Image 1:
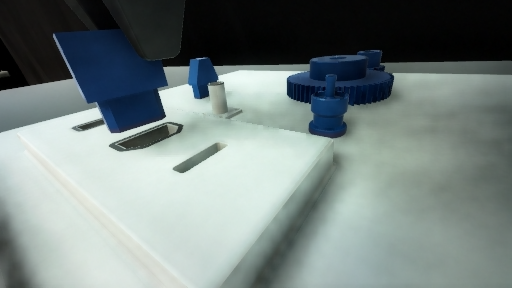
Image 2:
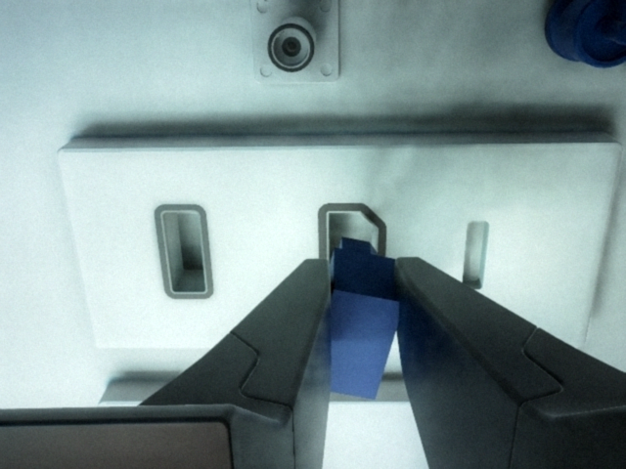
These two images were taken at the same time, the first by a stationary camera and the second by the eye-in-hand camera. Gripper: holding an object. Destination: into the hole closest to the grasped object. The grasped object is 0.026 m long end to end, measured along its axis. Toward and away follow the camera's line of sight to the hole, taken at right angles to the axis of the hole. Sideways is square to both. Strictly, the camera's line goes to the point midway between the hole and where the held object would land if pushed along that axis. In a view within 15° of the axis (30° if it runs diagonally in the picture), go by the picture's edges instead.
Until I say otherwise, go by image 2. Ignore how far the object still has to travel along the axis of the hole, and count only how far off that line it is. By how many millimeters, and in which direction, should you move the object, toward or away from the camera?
2.6 mm toward the camera
